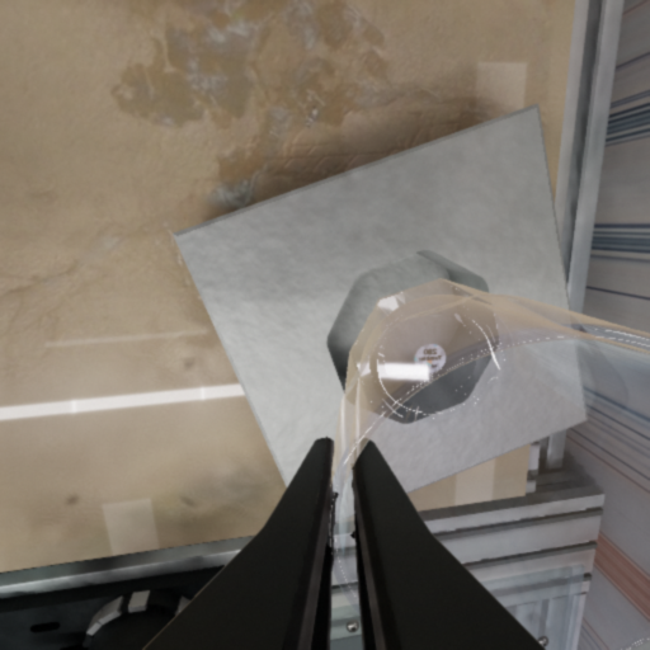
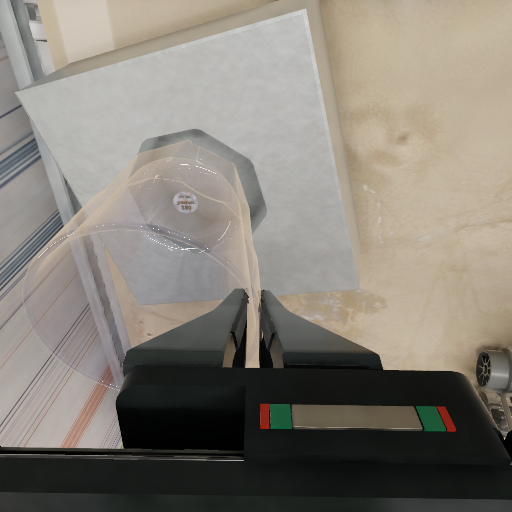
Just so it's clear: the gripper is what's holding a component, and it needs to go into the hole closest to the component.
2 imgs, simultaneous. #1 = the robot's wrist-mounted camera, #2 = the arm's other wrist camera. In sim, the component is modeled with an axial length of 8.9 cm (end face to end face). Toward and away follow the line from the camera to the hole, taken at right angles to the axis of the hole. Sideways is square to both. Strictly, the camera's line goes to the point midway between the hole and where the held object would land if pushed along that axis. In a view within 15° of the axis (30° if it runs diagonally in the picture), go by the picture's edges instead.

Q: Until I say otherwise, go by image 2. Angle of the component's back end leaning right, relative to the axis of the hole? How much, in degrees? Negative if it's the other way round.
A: 6.7
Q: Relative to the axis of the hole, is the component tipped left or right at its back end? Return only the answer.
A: Right
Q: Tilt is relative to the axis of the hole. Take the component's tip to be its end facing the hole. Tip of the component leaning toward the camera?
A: No
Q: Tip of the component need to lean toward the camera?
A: Yes
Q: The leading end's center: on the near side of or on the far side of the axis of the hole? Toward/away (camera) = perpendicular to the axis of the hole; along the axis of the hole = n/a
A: Near side
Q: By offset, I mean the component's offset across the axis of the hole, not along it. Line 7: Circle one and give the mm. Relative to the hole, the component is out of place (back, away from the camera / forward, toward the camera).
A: Forward, toward the camera, 2.0 mm
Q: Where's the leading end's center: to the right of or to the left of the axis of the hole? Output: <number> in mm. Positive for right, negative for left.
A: -3.7
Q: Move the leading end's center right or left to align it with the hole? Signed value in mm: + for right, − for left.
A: 3.7
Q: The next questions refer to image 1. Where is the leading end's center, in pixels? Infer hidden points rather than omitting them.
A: (428, 355)
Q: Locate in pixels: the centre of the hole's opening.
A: (416, 341)
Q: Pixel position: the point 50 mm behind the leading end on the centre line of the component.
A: (470, 421)
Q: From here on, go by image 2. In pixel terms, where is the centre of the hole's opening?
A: (196, 197)
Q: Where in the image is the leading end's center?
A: (186, 199)
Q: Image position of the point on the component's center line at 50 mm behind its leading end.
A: (167, 257)
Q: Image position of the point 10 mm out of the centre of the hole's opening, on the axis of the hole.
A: (190, 207)
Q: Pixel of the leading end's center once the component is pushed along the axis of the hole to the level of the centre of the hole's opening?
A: (191, 191)
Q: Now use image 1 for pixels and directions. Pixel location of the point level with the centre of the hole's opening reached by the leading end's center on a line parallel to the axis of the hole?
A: (420, 349)
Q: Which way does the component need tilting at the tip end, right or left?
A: Left
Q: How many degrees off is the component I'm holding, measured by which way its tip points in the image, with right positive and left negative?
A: 9.2°
